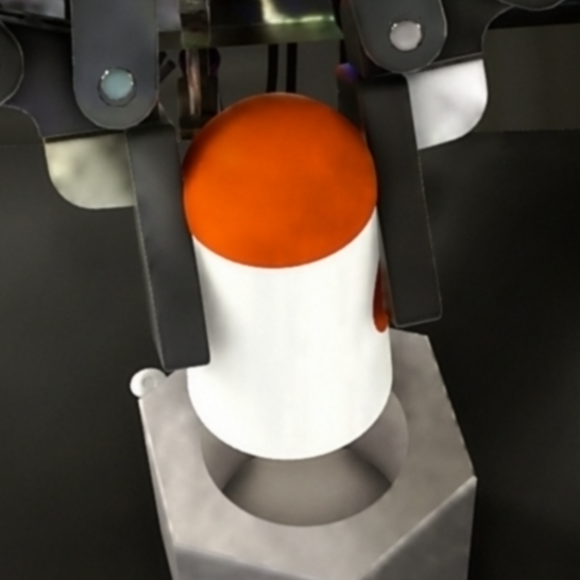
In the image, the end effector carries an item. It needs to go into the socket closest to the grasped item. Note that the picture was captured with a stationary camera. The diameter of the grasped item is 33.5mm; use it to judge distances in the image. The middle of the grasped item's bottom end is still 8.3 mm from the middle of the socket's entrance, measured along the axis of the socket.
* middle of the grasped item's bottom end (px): (289, 379)
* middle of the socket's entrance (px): (303, 436)
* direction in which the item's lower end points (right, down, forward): [0.10, 0.59, 0.80]
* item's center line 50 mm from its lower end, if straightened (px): (279, 187)
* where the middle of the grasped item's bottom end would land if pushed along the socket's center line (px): (291, 406)

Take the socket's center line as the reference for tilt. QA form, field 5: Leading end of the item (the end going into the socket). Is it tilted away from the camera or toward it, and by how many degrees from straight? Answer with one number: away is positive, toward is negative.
-4°

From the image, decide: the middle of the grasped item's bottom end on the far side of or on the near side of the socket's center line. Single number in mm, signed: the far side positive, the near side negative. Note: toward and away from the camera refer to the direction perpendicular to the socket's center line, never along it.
6.0

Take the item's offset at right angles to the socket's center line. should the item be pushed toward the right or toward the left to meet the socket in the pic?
toward the right

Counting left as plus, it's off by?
1.9 mm
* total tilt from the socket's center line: 4°
